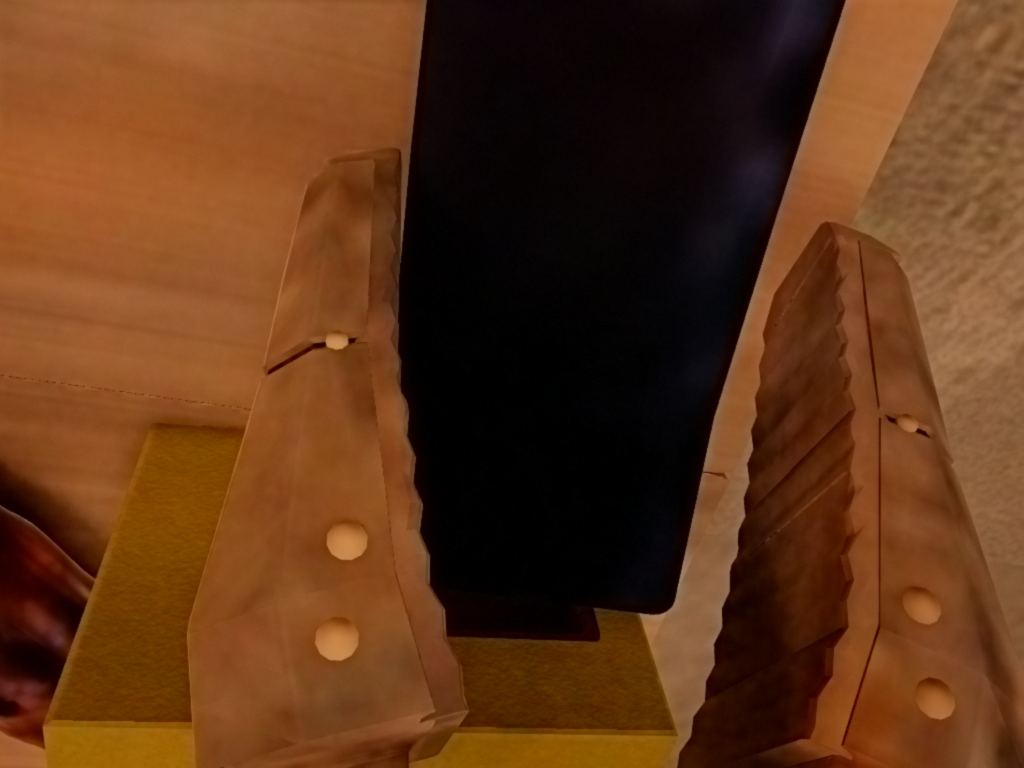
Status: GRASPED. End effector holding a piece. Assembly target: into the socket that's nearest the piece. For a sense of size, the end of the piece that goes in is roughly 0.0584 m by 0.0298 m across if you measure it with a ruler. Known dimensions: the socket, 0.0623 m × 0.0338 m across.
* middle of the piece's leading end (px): [522, 558]
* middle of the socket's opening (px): [430, 569]
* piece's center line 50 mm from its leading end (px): [566, 334]
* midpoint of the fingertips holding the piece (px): [584, 221]
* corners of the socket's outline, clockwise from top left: [288, 509], [558, 525], [585, 634], [274, 622]
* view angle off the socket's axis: 47.2 degrees
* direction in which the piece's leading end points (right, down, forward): [-0.16, 0.90, 0.41]
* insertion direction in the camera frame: [-0.18, 0.84, 0.51]
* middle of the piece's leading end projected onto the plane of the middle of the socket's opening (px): [512, 596]

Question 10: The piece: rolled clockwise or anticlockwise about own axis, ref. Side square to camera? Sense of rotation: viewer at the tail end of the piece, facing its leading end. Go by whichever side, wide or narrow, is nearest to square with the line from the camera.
anticlockwise

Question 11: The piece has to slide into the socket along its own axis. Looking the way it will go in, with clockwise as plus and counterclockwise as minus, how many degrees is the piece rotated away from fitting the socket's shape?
+7.7°

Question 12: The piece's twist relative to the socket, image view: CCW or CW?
CW

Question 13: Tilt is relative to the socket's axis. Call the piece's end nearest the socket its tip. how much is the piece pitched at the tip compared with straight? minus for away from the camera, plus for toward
+6.7°

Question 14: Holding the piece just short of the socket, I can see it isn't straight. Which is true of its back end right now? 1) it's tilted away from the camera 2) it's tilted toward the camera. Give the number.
1

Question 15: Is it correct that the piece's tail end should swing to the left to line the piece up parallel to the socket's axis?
no

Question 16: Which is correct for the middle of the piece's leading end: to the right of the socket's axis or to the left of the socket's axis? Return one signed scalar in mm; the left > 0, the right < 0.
-18.3

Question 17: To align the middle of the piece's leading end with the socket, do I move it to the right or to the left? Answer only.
left

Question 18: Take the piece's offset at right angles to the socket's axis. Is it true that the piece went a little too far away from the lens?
No
